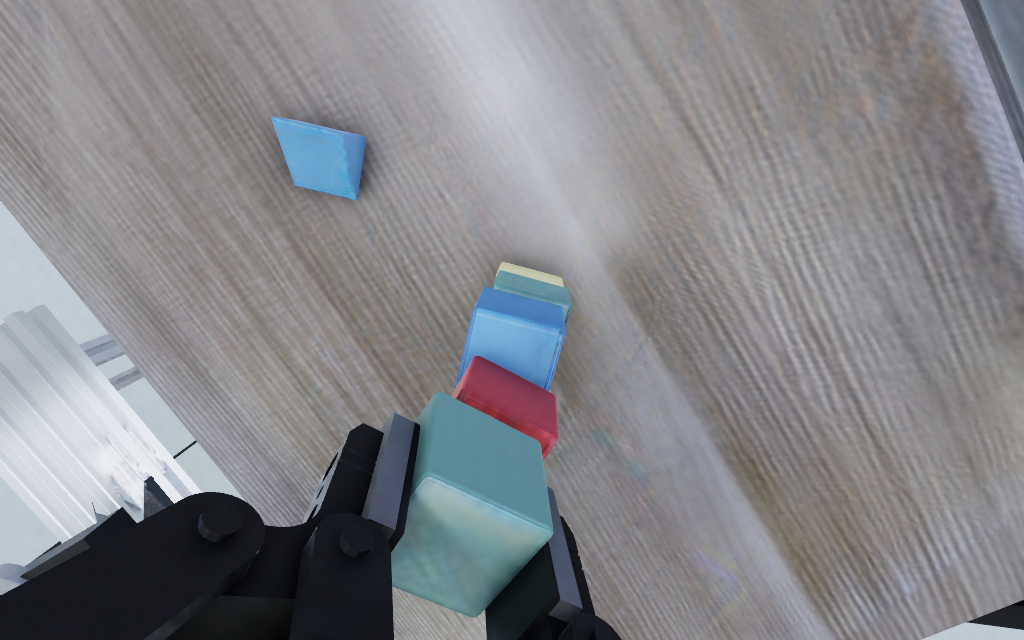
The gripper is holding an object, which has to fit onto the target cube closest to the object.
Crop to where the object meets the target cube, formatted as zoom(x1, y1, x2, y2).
zoom(290, 260, 650, 620)
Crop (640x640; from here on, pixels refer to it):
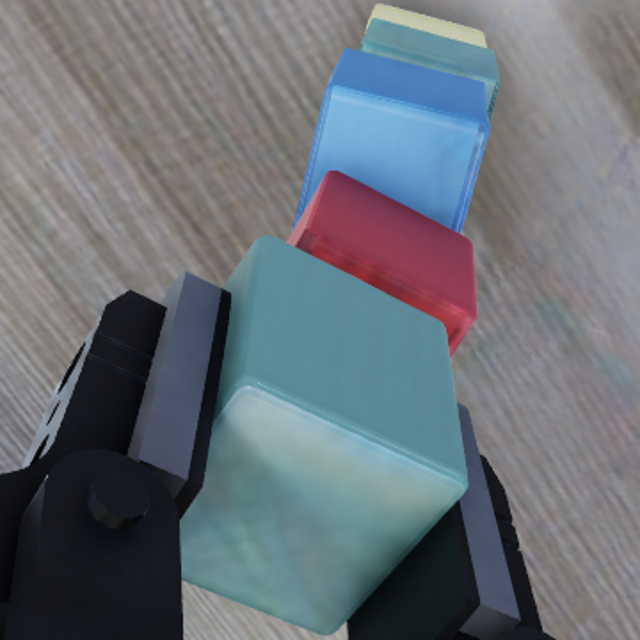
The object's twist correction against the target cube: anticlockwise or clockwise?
The twist correction is anticlockwise.
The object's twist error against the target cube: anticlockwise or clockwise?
The twist error is clockwise.
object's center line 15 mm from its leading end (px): (293,431)
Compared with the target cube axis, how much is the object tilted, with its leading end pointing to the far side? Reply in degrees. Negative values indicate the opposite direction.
-9
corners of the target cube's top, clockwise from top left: (308,229), (478,317), (386,463), (223,381)
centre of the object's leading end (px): (300,352)
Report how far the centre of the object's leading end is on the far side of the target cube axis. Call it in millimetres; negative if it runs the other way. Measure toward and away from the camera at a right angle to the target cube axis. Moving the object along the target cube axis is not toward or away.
-5
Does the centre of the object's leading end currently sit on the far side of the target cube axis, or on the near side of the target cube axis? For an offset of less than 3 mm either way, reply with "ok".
near side
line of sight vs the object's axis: 40 degrees
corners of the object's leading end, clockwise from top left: (263,224), (450,322), (332,464), (153,381)
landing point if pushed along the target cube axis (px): (313,309)
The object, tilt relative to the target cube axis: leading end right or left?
left
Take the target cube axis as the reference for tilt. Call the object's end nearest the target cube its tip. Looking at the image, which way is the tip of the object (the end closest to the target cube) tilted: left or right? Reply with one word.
left
